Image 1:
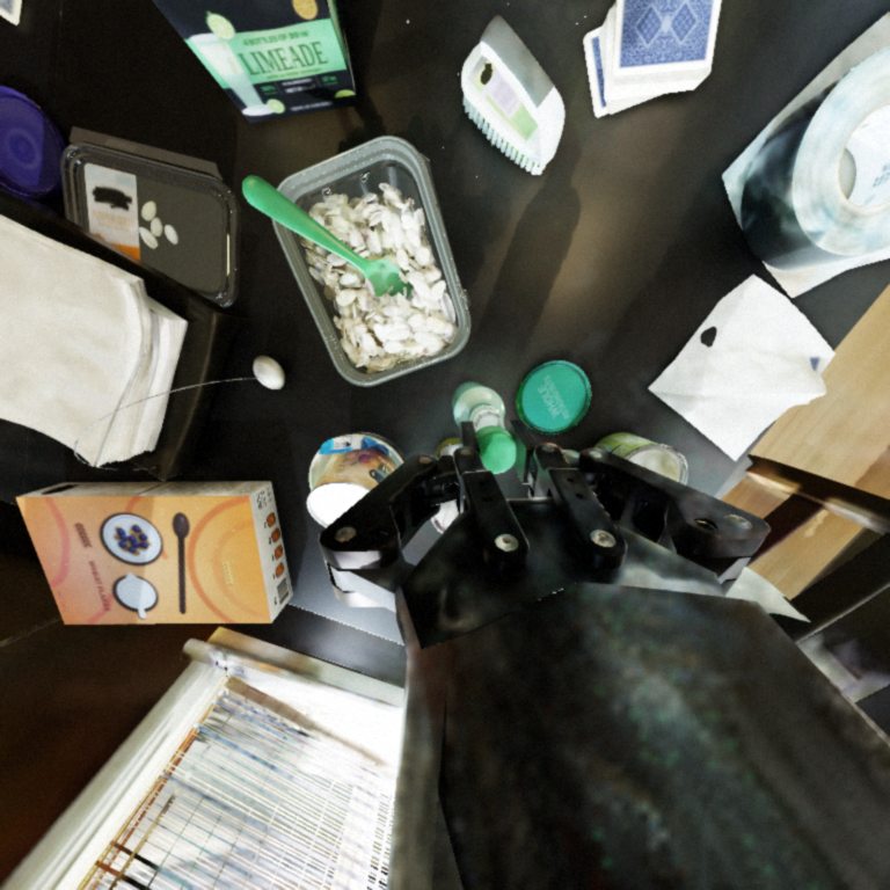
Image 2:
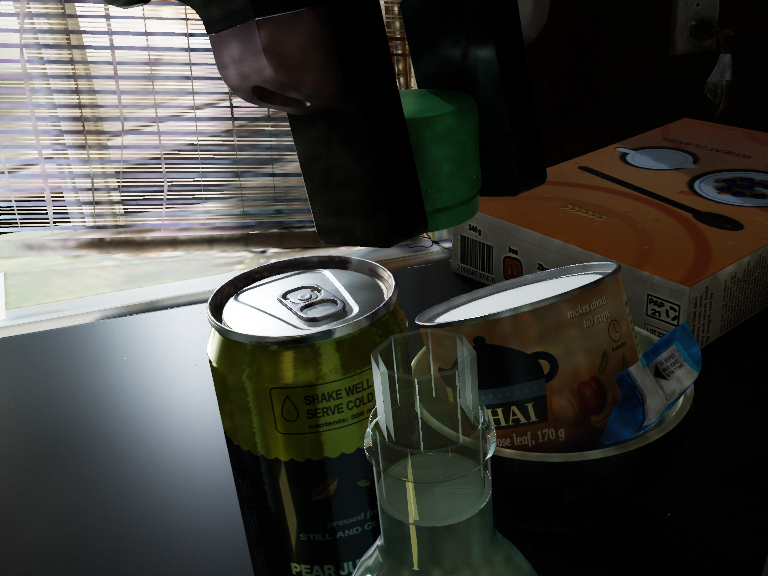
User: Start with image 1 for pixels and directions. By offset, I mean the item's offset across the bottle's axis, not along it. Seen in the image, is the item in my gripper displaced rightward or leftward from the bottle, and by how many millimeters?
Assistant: Leftward, 4 mm

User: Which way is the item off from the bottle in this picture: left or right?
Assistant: left

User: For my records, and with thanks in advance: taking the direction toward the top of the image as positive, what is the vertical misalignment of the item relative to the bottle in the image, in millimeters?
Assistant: -5 mm

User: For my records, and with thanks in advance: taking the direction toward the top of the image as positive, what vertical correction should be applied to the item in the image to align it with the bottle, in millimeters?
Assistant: +5 mm

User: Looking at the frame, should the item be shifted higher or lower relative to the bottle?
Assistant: Higher
